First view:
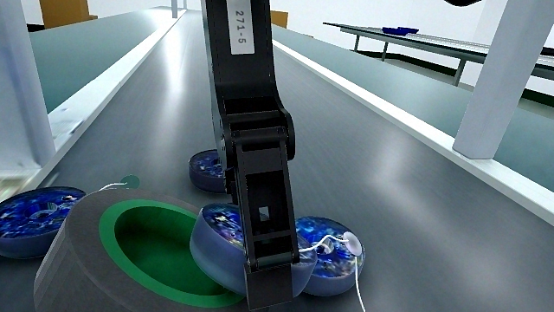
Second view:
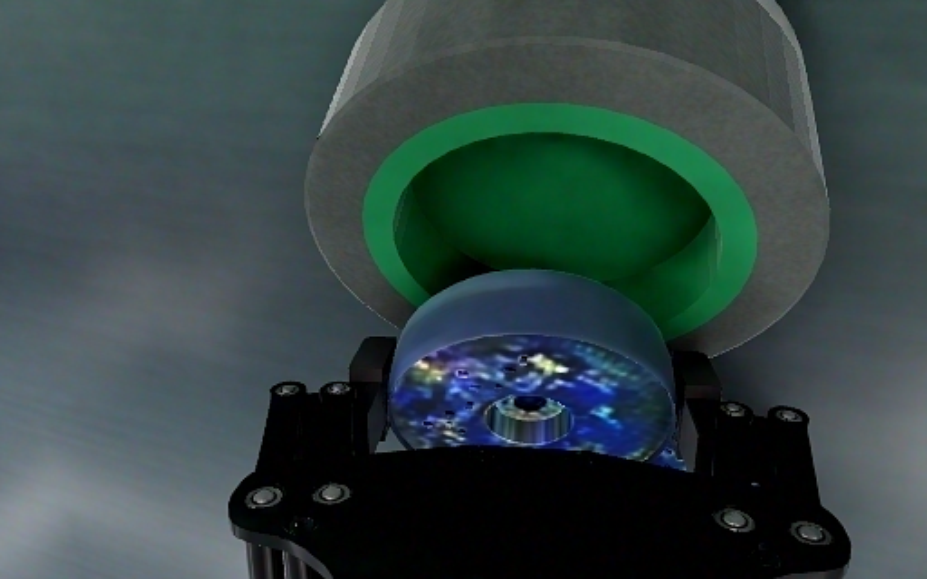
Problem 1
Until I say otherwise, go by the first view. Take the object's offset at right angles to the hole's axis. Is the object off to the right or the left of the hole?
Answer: It's off to the right.
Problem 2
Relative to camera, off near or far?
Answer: Far
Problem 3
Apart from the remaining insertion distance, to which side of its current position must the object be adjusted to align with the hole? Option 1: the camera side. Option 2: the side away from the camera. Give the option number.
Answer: 1
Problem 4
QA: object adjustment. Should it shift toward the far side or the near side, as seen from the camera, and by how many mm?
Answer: Near side, 7 mm
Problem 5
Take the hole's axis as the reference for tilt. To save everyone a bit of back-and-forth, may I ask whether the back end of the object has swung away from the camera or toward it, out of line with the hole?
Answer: Away
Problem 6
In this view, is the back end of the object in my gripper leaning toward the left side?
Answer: Yes
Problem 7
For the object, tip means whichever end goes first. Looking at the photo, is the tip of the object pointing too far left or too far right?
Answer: It's pointing too far right.
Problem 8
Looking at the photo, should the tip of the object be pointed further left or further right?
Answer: It should be pointed further left.
